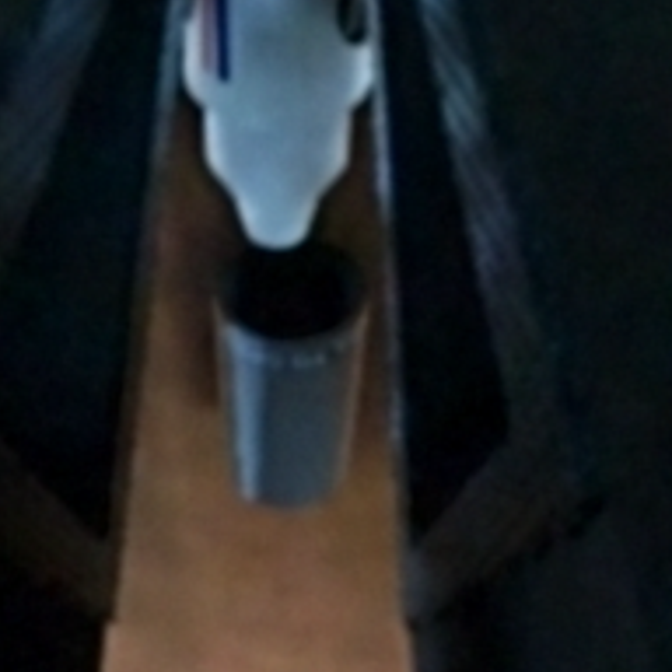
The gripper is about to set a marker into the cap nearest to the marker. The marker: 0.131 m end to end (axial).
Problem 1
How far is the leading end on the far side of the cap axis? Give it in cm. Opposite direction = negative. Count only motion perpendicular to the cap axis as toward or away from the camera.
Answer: 0.0

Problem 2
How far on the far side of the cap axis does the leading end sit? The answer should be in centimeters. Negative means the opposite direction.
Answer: 0.0

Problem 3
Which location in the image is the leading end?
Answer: [276, 267]

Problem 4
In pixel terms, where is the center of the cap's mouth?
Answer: [291, 287]

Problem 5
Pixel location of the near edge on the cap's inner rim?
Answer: [291, 336]

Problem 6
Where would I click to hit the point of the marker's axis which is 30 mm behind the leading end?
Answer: [278, 51]

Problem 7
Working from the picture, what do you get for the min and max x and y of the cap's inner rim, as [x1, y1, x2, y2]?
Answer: [224, 241, 358, 336]

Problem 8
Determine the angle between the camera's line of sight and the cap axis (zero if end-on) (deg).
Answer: 39 deg

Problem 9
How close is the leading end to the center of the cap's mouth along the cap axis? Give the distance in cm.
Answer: 0.4 cm

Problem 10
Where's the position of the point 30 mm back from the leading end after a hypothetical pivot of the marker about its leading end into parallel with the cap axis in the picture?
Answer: [279, 53]

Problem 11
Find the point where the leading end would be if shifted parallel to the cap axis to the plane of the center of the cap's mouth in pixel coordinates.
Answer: [276, 290]
